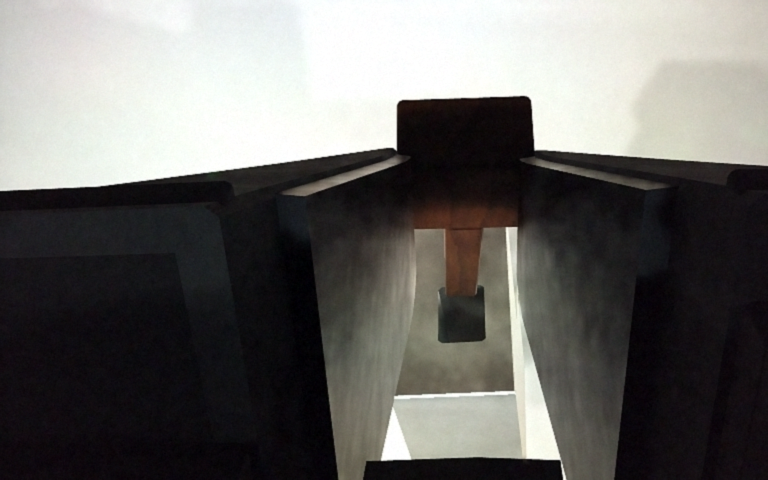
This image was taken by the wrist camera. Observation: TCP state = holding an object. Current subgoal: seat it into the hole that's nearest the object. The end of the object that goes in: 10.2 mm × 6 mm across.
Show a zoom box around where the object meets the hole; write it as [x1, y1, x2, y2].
[310, 120, 630, 440]
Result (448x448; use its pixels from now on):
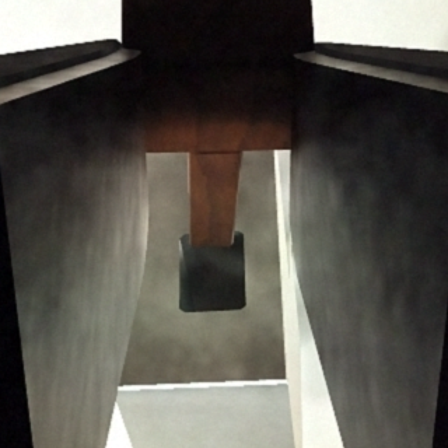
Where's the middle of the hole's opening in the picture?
(212, 270)
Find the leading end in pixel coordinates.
(210, 229)
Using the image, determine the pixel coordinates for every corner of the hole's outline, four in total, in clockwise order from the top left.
(179, 234), (243, 230), (246, 309), (179, 312)
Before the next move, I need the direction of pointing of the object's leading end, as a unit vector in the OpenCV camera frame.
[0.07, 0.38, 0.92]
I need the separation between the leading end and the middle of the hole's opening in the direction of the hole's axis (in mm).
17 mm
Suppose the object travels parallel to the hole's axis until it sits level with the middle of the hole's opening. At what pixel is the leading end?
(221, 292)
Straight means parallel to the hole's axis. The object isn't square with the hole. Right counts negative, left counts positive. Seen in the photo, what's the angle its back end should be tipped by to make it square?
4°
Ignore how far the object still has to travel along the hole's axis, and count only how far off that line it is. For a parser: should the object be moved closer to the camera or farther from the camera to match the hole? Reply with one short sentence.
It should be moved farther from the camera.
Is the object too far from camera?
No
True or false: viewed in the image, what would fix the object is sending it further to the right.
False
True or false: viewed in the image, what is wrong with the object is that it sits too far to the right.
True
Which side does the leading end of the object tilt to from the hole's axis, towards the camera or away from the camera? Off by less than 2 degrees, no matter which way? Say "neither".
away
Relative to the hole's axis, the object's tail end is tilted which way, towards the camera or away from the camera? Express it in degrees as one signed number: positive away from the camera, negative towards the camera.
-16
